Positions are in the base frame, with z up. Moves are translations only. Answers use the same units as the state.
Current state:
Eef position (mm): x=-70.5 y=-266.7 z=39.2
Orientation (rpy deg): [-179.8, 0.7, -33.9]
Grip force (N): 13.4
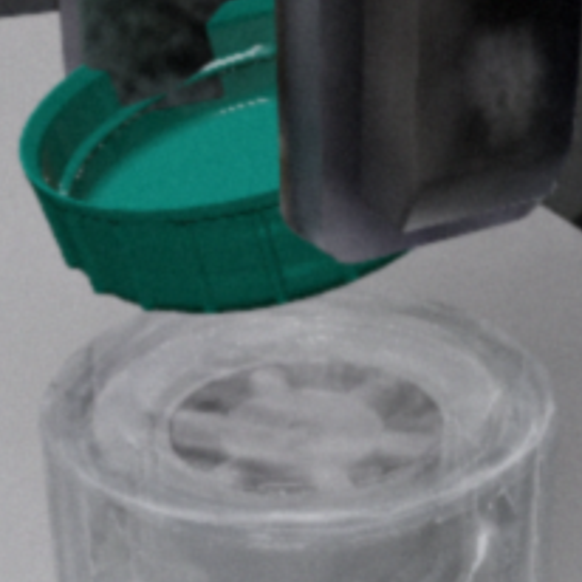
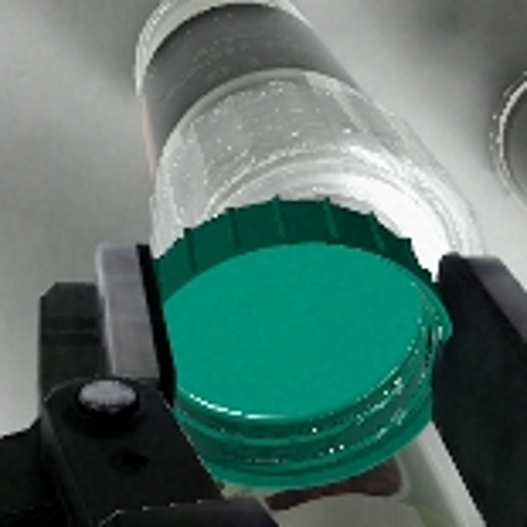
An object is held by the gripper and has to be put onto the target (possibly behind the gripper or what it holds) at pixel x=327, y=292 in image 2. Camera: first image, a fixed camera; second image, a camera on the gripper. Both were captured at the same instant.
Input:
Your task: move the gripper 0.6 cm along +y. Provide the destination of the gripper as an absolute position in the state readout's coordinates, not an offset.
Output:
x=-70.5 y=-260.7 z=39.2
